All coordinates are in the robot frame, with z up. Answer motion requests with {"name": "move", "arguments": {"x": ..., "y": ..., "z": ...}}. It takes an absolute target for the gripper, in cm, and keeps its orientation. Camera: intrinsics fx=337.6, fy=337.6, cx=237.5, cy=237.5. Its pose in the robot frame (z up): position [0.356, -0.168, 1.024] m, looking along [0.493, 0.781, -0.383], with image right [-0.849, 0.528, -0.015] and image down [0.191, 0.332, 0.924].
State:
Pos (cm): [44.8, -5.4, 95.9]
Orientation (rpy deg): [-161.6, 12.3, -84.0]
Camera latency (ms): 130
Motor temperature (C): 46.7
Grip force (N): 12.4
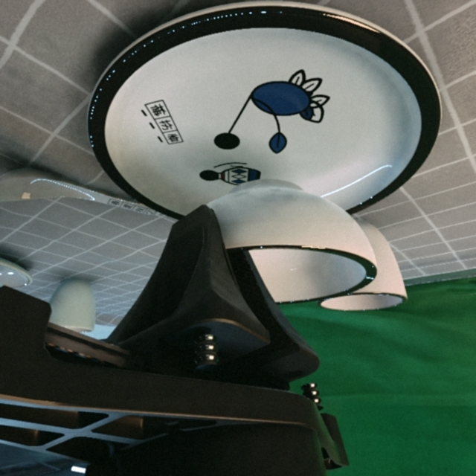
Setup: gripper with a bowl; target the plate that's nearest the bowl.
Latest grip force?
12.4 N
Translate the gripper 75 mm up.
{"name": "move", "arguments": {"x": 44.8, "y": -5.4, "z": 103.4}}
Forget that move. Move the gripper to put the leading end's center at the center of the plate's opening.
{"name": "move", "arguments": {"x": 44.5, "y": -6.9, "z": 94.5}}
